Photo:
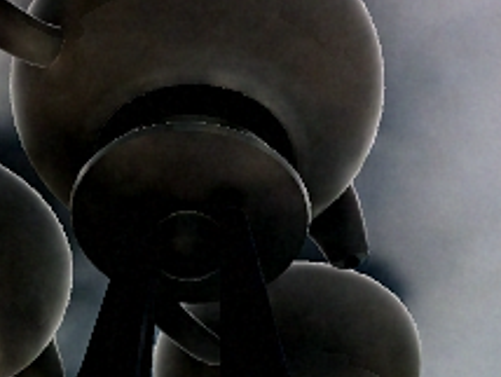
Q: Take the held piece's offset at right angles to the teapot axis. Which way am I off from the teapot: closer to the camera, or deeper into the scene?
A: Deeper into the scene.
